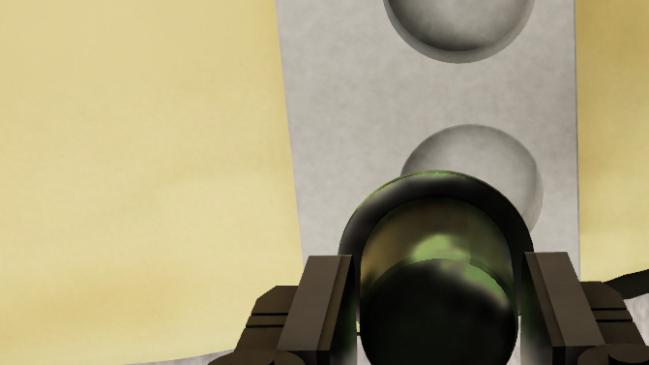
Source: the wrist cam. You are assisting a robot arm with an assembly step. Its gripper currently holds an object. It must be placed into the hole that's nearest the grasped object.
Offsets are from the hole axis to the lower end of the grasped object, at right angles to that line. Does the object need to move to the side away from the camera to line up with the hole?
Yes
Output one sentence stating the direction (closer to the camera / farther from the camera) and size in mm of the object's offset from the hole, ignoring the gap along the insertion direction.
The object is 12.2 mm closer to the camera.
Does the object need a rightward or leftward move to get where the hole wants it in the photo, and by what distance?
Rightward, 7.9 mm
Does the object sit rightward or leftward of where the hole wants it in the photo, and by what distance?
Leftward, 7.9 mm
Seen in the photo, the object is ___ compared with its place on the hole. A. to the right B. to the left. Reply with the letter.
B
